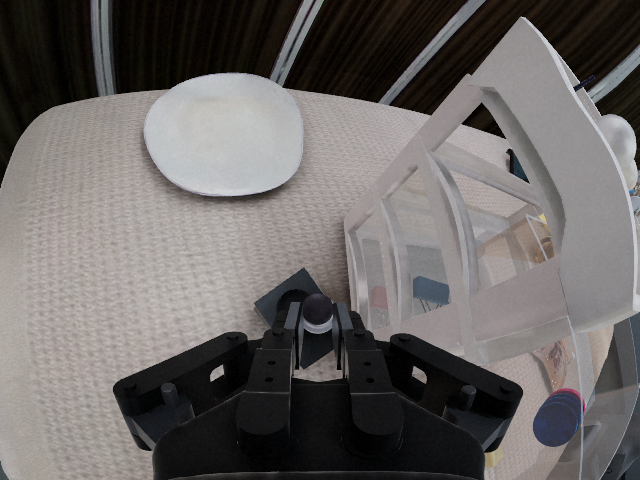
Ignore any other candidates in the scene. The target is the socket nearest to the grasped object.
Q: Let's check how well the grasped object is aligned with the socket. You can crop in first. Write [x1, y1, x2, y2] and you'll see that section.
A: [230, 240, 380, 390]
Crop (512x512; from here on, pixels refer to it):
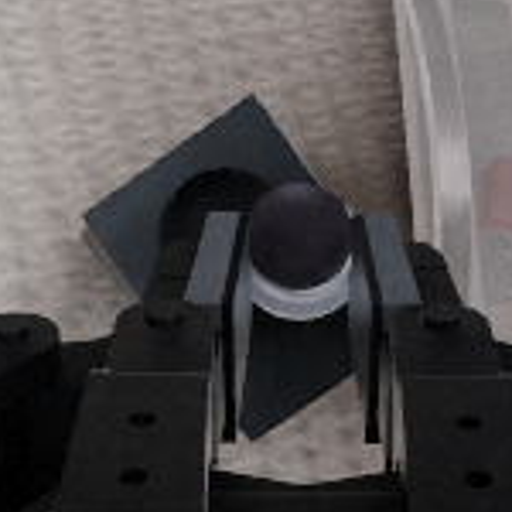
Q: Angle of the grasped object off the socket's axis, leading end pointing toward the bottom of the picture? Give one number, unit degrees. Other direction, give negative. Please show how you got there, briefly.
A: Leading end at (300, 256)
10 mm back along its center line: (300, 244)
If it were straight, that would be at (300, 265)
The difference has a component of 20.3 px toward the top of the picture
At about 5.91 px/mm, that's 20.3 / 5.91 = 3.4 mm
Its rear end leans asin(3.4 / 10) = 20° that way, so its leading end points toward the bottom of the picture
Answer: 20
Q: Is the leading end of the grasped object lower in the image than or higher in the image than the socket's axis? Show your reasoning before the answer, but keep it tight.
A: Leading end at (300, 256), socket at (226, 237)
Gap along the axis ≈ 10.0 mm
Pushed straight in, it lands at (299, 247)
Its miss has a component of 10.6 px toward the bottom of the picture
Scale that way ≈ 5.27 px/mm
Offset = 10.6 / 5.27 = 2.0 mm
Answer: Lower
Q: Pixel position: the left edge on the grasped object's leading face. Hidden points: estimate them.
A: (234, 255)
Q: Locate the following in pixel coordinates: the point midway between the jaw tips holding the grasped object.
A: (300, 284)
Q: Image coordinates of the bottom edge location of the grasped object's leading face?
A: (300, 320)
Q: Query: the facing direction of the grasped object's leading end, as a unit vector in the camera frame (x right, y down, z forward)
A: [-0.02, 0.45, 0.89]
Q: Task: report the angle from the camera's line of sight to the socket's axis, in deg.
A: 9°
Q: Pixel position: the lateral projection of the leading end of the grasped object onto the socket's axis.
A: (222, 244)
